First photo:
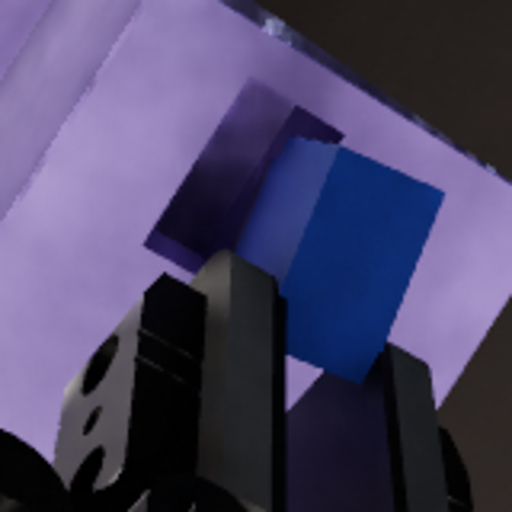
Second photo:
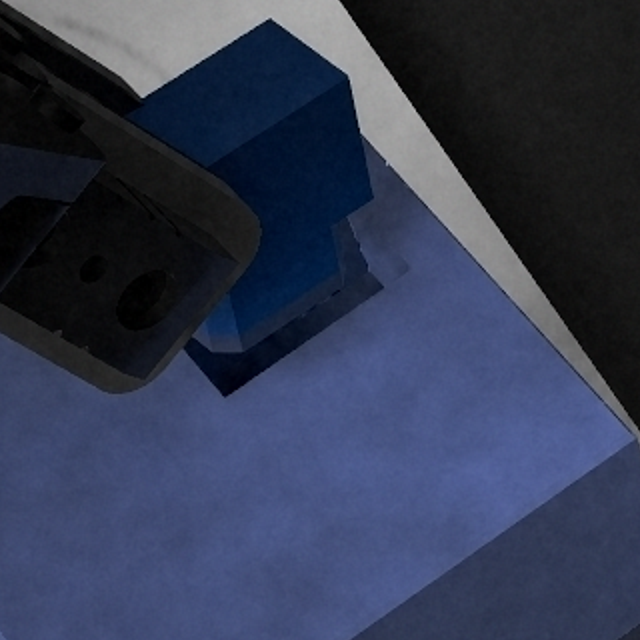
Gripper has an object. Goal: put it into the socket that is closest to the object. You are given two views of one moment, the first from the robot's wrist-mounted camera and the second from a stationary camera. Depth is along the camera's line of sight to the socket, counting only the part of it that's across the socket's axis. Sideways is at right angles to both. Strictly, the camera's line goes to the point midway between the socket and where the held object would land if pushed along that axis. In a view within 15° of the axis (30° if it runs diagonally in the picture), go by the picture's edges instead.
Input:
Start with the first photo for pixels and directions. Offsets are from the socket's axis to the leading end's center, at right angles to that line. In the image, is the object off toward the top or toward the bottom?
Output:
Bottom
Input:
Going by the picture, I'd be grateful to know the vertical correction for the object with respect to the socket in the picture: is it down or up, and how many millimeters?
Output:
Up, 4.2 mm
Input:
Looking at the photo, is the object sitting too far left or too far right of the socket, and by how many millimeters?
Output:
Too far right, 1.6 mm
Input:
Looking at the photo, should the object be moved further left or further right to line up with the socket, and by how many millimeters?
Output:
Further left, 1.6 mm
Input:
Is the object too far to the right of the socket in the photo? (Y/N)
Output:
Y
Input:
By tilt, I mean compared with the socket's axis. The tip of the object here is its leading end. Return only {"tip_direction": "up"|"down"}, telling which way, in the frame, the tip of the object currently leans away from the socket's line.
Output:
{"tip_direction": "down"}
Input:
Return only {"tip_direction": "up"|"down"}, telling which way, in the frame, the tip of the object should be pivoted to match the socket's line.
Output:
{"tip_direction": "up"}
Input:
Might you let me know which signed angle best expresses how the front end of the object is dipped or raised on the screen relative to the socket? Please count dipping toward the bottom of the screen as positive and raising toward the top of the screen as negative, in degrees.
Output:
+12°
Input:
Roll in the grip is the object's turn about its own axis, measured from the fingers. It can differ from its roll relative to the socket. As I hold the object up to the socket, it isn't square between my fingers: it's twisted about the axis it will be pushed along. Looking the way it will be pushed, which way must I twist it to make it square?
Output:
Clockwise
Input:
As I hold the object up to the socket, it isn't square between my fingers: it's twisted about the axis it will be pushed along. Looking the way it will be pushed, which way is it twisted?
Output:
Counterclockwise
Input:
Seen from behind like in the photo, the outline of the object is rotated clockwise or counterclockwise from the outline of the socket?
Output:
counterclockwise
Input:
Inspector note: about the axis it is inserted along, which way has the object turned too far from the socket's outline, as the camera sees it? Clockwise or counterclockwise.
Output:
counterclockwise
